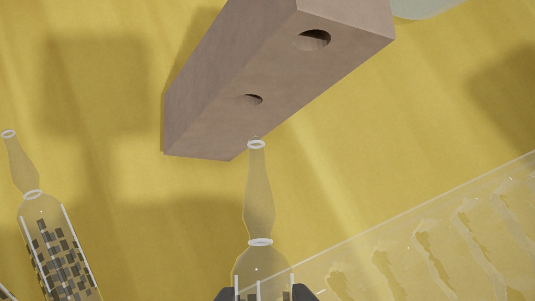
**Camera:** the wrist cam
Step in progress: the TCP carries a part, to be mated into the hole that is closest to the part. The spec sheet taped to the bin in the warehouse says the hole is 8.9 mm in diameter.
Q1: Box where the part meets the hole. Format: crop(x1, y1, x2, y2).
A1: crop(140, 50, 350, 260)
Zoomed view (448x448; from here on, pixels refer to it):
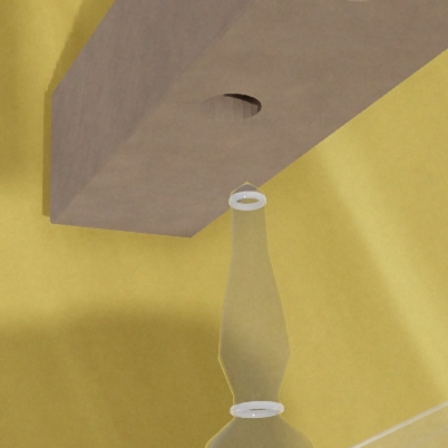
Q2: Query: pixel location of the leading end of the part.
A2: [246, 181]
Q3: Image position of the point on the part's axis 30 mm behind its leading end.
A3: [256, 394]
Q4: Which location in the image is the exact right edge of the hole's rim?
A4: [261, 106]
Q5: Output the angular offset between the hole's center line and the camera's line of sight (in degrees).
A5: 64°
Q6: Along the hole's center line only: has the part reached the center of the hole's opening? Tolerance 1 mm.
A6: No
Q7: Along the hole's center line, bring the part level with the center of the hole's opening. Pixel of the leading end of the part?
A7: [243, 118]
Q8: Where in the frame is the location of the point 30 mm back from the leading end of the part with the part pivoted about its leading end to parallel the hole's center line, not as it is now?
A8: [259, 396]
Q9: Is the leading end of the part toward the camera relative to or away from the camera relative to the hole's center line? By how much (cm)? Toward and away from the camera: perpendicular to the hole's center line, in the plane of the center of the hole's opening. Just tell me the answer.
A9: Away, 0.4 cm
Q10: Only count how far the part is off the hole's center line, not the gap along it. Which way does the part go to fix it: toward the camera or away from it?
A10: Toward the camera, 4 mm.
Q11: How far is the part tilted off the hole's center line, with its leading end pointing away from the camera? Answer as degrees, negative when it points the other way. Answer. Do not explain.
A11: +4
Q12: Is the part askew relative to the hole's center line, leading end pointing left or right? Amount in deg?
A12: Right, 1°
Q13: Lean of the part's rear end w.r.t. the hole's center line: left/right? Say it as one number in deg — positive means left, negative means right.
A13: +1
